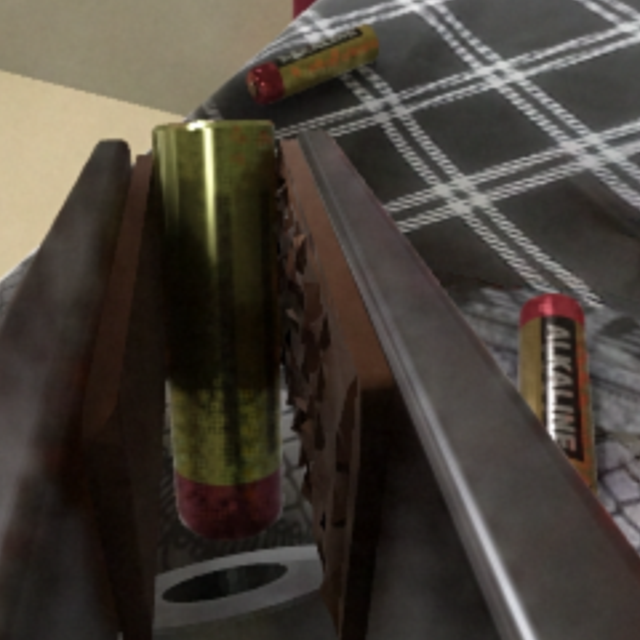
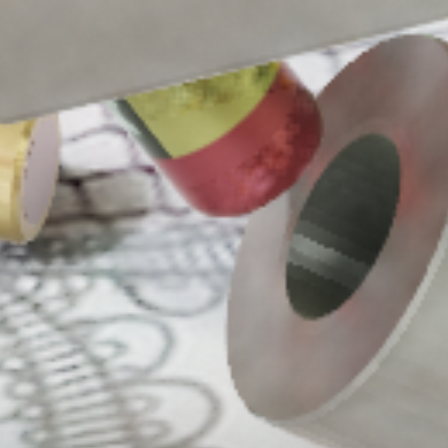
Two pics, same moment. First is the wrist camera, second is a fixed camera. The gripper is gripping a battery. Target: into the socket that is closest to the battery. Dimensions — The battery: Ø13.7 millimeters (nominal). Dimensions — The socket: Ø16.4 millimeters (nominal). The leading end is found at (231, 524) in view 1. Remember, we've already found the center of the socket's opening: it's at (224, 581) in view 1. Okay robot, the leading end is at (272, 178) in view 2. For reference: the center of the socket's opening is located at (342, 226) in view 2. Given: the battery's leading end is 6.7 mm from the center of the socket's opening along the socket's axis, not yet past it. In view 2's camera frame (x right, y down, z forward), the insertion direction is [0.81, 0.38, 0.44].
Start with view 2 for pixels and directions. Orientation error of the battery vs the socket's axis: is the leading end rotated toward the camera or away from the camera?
away
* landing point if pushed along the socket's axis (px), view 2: (339, 208)
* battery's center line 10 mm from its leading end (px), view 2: (203, 92)
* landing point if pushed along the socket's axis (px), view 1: (241, 578)
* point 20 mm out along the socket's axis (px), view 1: (193, 426)

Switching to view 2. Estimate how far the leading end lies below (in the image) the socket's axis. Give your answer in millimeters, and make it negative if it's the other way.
-1

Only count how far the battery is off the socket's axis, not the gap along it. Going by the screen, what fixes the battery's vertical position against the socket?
Bring it lower
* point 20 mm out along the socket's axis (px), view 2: (140, 135)

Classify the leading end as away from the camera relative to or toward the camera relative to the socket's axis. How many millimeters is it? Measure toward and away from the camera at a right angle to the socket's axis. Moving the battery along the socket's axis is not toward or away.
away, 2 mm

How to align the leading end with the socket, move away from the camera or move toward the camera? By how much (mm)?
toward, 2 mm

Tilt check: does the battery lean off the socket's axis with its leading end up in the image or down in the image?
down

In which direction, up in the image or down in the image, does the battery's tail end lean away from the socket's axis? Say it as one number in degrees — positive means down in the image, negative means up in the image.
-24

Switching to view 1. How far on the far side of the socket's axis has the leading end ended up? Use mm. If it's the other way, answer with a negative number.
0
